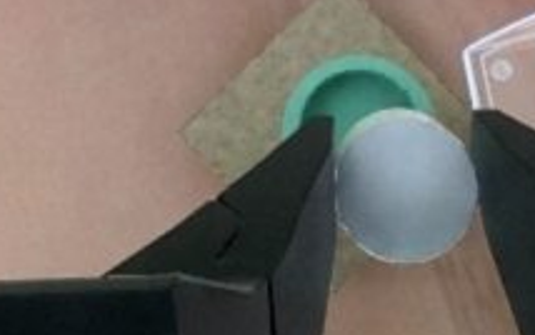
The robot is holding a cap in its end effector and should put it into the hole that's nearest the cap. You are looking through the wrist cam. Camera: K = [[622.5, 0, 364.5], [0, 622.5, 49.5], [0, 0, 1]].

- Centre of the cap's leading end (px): [397, 172]
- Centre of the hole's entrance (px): [359, 132]
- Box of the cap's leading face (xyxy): [333, 108, 461, 237]
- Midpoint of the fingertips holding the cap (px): [399, 146]
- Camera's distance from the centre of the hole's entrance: 14.1 cm
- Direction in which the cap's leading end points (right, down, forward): [-0.02, 0.05, 1.00]
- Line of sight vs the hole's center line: 5.1°
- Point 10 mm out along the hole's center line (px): [359, 136]

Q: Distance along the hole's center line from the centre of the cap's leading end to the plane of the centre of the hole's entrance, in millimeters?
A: Hard to tell from nearly end-on: roughly 16 to 31 mm. A look from the side would settle it.
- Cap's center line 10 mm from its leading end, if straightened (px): [402, 182]
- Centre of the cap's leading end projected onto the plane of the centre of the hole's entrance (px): [388, 154]

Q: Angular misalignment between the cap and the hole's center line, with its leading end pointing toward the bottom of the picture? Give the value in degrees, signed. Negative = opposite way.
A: +0.2

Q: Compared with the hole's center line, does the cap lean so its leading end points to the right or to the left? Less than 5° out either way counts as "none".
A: none

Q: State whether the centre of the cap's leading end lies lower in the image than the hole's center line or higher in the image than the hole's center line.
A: Lower

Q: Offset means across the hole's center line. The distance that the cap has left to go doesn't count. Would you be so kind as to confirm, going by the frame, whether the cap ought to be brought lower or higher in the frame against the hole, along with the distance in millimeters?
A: Higher, 4.8 mm

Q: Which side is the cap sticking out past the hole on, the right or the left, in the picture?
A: right

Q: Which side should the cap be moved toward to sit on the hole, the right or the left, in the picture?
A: left
